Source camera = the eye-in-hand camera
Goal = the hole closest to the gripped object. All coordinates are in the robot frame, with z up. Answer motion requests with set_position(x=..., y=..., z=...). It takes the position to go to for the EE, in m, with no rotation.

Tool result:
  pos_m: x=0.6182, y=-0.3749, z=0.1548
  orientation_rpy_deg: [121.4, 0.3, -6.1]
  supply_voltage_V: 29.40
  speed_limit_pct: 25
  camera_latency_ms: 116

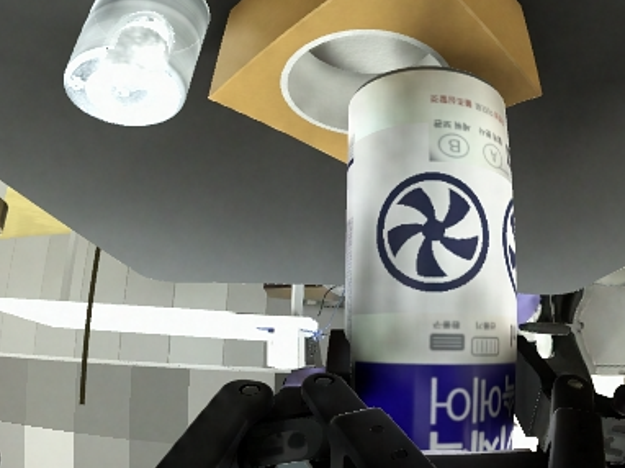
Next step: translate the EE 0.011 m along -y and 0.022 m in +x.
set_position(x=0.6402, y=-0.3859, z=0.1548)

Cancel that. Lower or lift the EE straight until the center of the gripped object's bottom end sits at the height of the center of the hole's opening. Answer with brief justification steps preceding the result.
Now at x=0.6182, y=-0.3749, z=0.1548
Move by x=0.0000, y=0.0000, z=-0.0059
x: 0.6182 + 0.0000 = 0.6182
y: -0.3749 + 0.0000 = -0.3749
z: 0.1548 - 0.0059 = 0.1489
Answer: set_position(x=0.6182, y=-0.3749, z=0.1489)
